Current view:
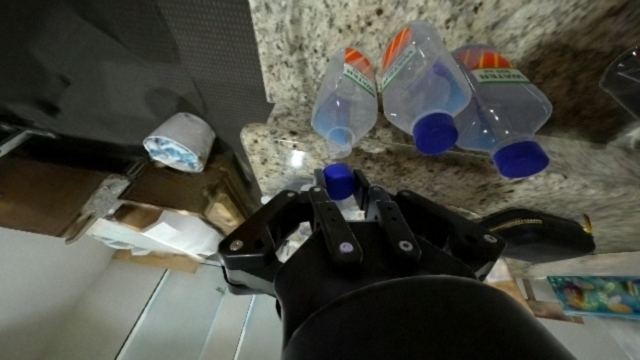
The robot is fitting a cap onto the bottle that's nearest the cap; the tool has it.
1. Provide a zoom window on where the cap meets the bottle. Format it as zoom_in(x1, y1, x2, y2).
zoom_in(290, 130, 390, 230)
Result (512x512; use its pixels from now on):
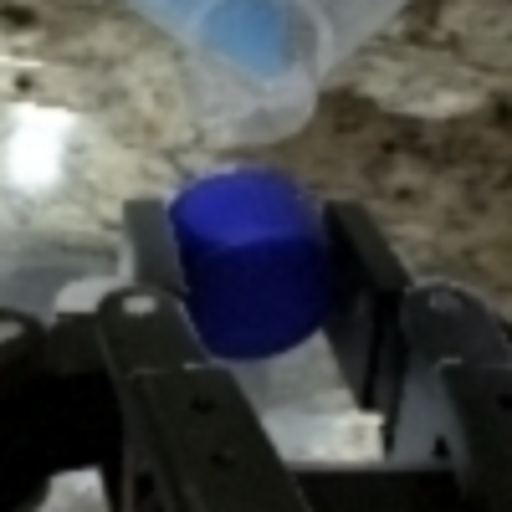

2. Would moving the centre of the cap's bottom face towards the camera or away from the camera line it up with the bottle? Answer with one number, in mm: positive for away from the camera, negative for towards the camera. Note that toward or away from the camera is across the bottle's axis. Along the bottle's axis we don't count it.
-9.2

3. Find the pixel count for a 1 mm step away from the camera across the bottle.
3.7

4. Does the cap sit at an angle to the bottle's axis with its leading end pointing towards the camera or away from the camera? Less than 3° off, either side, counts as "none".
away

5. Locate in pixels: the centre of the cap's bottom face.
[238, 239]

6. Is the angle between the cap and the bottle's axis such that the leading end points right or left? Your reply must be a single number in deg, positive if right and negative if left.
-11

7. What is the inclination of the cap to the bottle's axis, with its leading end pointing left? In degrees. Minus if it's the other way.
11

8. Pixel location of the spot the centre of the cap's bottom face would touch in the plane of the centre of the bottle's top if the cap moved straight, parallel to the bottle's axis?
[250, 133]

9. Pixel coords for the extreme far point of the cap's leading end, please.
[235, 303]

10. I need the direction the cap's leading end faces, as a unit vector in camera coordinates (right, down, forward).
[-0.06, -0.62, 0.78]

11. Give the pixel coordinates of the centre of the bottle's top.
[248, 100]

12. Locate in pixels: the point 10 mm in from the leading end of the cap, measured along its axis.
[245, 273]
